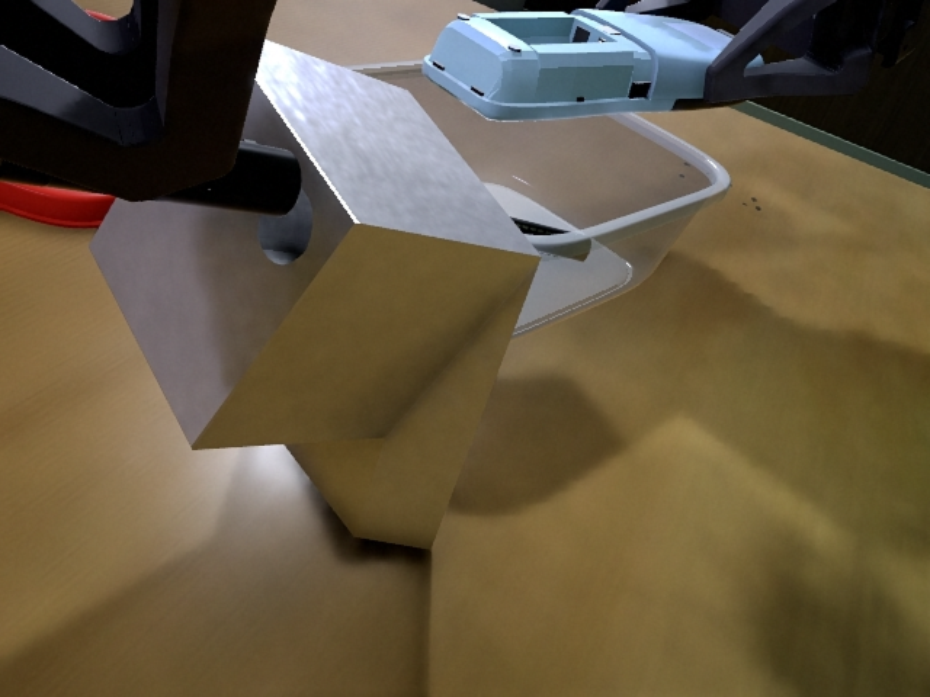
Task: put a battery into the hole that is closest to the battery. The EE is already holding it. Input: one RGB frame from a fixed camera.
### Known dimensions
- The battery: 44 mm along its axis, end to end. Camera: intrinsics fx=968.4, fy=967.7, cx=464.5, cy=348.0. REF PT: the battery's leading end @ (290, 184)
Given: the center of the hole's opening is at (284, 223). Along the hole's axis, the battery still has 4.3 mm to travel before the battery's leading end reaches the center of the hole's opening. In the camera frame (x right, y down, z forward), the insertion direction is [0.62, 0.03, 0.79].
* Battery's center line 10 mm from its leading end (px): (233, 175)
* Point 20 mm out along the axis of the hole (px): (178, 205)
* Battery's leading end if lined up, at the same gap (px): (263, 220)
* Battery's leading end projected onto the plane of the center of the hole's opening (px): (311, 189)
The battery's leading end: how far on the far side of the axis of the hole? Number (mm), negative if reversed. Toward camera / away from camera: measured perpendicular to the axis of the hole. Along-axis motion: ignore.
-4.9
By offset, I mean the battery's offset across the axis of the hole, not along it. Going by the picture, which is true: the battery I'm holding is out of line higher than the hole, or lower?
higher
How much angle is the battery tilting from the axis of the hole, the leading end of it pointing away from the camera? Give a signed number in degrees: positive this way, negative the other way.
-6
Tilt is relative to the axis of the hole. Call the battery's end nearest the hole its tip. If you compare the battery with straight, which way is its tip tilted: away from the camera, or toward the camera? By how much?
Toward the camera, 6 degrees
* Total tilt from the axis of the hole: 7°
